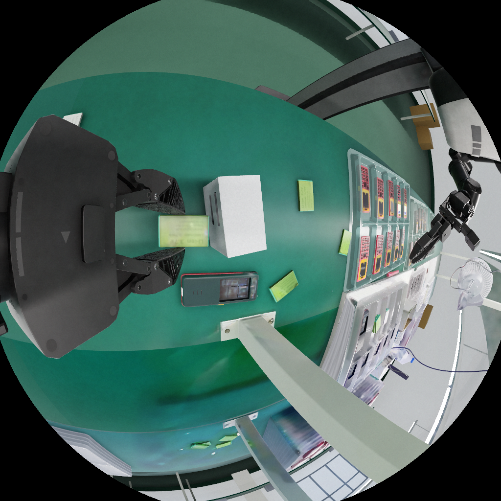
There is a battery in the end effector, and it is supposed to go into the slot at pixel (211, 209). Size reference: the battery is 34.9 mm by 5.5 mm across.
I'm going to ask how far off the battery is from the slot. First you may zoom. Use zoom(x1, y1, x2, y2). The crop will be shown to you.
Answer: zoom(140, 180, 270, 310)
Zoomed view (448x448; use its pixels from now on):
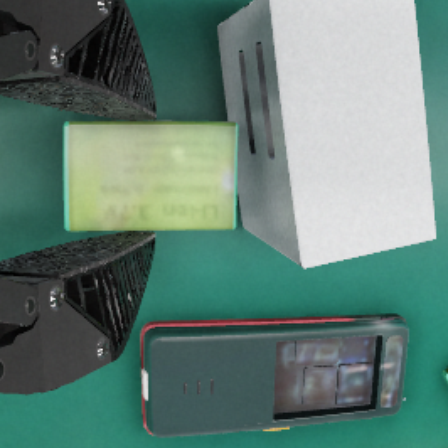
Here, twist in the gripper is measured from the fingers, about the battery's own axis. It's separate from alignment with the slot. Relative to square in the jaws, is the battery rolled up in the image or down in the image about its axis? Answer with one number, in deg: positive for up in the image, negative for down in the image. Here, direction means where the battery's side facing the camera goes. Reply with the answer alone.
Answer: -5
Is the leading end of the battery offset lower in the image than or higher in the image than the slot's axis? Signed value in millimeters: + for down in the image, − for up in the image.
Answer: 23.6
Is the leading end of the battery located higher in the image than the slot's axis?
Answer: No
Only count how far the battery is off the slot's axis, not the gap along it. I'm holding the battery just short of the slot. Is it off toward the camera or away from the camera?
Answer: It's off toward the camera.
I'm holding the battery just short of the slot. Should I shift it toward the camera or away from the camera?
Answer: I should shift it away from the camera.
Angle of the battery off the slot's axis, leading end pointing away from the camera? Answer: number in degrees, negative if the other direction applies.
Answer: -7
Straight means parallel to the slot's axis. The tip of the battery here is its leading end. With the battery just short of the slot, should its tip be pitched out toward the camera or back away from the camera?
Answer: Back away from the camera
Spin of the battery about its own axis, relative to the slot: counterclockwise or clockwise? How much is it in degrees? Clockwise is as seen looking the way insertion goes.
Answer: 0 degrees
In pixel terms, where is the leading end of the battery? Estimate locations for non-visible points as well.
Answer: (236, 175)
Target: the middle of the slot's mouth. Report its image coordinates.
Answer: (246, 102)
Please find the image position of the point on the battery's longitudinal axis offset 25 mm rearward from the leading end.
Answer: (159, 175)
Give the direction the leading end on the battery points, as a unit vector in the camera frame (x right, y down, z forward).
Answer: [0.95, -0.01, 0.32]
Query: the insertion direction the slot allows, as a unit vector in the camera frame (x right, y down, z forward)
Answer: [0.89, -0.20, 0.40]
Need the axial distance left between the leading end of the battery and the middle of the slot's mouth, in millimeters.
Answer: 10.0
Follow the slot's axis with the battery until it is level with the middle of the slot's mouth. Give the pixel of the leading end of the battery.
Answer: (265, 170)
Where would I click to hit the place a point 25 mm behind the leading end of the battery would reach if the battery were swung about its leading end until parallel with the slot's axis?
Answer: (160, 189)
